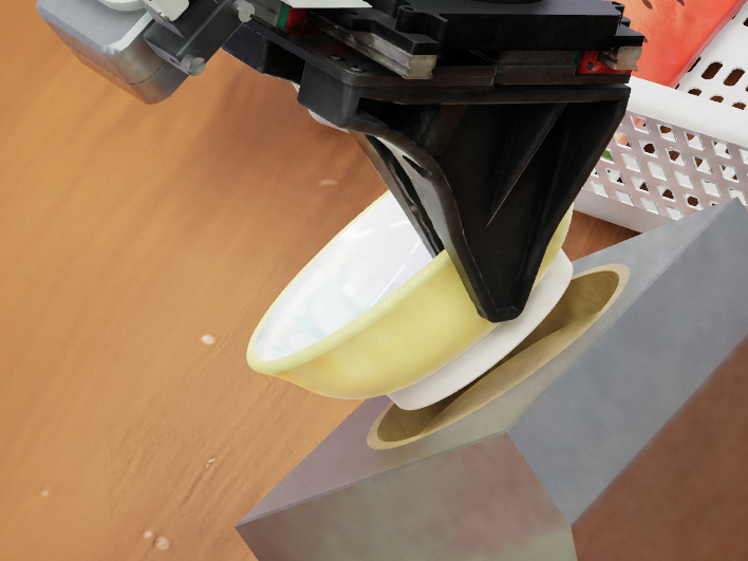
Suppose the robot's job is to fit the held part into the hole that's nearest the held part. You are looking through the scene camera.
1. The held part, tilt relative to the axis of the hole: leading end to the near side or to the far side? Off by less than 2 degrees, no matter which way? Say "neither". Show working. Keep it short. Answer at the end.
Leading end at (485, 335)
30 mm back along its center line: (423, 262)
If it were straight, that would be at (430, 255)
The difference has a component of 0.8 px to the near side
At about 0.59 px/mm, that's 0.8 / 0.59 = 1.4 mm
Its tail end leans asin(1.4 / 30) = 3° that way, so its leading end points to the far side
Answer: Far side
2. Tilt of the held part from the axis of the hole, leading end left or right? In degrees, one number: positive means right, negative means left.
6
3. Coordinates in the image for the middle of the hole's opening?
(497, 355)
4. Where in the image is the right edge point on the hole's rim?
(617, 273)
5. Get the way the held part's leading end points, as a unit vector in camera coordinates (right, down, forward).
[0.63, 0.75, 0.21]
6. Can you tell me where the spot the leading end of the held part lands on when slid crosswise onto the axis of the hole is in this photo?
(482, 334)
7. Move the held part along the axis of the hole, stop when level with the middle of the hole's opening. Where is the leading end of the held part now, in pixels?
(500, 356)
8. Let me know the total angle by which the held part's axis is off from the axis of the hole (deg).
6
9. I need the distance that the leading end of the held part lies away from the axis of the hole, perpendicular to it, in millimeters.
4.4
